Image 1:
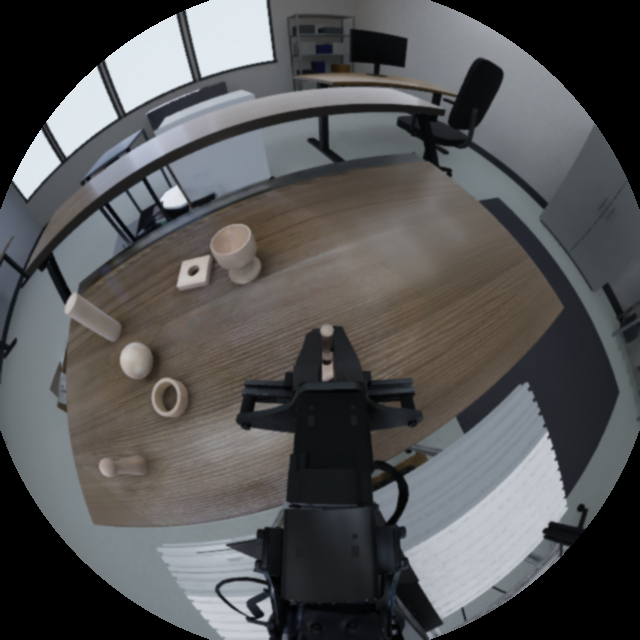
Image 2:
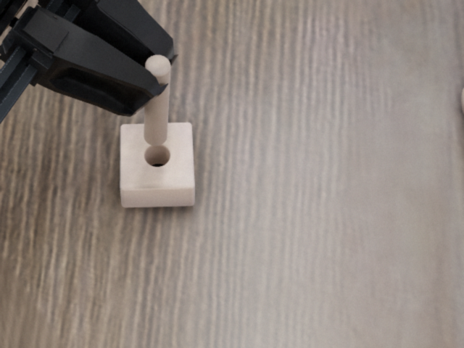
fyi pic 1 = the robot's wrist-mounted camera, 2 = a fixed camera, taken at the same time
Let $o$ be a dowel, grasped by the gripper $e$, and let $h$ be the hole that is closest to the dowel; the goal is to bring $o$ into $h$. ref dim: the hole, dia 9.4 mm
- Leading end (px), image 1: (327, 355)
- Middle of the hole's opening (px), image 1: (326, 359)
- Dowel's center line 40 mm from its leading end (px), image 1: (326, 335)
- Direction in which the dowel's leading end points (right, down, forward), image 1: [0.04, 0.47, 0.88]
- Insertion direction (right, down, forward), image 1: [0.03, 0.42, 0.91]
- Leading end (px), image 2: (155, 136)
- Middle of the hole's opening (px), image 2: (157, 155)
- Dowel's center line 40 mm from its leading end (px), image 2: (159, 79)
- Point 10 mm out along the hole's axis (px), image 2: (156, 141)
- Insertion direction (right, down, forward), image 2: [-0.03, 0.50, 0.87]
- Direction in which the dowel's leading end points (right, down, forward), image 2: [-0.08, 0.47, 0.88]
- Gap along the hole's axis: 14.6 mm
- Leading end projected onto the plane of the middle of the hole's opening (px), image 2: (156, 155)
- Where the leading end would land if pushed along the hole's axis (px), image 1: (327, 360)

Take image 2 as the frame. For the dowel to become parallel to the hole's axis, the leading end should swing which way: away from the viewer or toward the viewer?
Toward

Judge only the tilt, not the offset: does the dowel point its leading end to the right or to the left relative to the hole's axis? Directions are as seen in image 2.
Left

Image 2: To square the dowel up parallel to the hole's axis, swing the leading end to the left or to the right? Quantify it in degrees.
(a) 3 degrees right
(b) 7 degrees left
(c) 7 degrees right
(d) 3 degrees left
a

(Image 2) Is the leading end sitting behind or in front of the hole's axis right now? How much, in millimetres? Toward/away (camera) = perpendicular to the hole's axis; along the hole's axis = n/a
In front, 0.2 mm

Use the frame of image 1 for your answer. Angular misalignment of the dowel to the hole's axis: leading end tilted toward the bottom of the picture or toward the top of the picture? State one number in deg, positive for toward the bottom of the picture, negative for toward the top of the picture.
+3

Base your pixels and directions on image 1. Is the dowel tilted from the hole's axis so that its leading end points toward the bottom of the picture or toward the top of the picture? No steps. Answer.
Down
